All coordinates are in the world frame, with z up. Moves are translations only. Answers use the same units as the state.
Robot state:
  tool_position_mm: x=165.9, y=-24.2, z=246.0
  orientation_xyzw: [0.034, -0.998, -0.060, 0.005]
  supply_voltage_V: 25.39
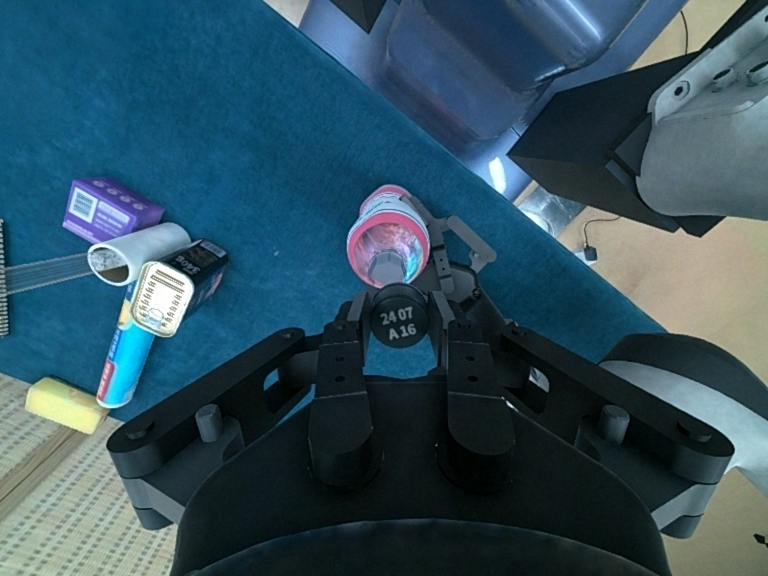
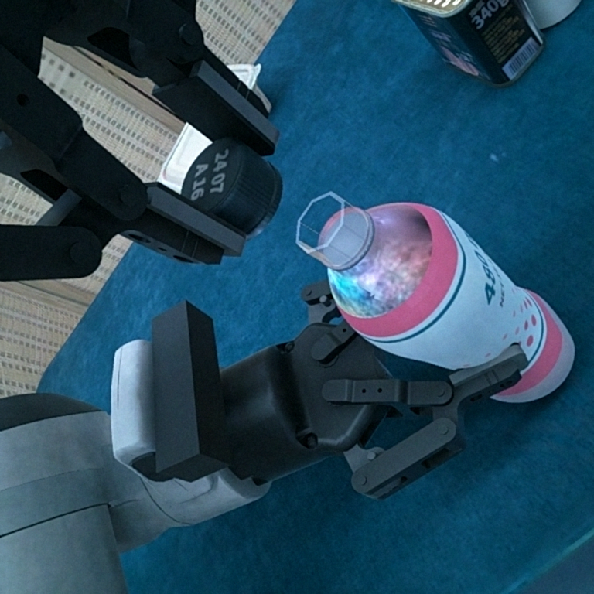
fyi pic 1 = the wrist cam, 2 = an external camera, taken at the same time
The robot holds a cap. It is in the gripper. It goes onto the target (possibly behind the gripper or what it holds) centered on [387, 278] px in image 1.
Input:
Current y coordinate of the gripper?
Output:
-24.2 mm
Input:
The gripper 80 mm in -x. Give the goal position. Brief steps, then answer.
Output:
Now at x=165.9, y=-24.2, z=246.0
Move by x=-80.0, y=0.0, z=0.0
x: 165.9 - 80.0 = 85.9
y: -24.2 + 0.0 = -24.2
z: 246.0 + 0.0 = 246.0
So: x=85.9, y=-24.2, z=246.0
